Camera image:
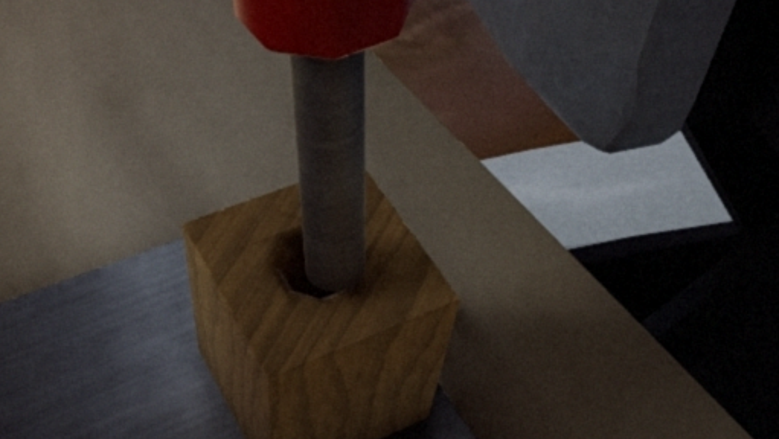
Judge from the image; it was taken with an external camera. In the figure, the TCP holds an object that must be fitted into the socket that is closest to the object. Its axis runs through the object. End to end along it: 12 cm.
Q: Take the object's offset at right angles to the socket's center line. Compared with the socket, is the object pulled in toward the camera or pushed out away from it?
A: Pulled in
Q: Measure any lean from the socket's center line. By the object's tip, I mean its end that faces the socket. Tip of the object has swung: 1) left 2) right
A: 2
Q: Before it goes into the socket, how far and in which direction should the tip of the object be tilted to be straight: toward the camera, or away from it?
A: 6.1° away from the camera
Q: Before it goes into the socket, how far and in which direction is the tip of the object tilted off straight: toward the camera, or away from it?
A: 6.1° toward the camera
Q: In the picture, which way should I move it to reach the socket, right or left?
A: left
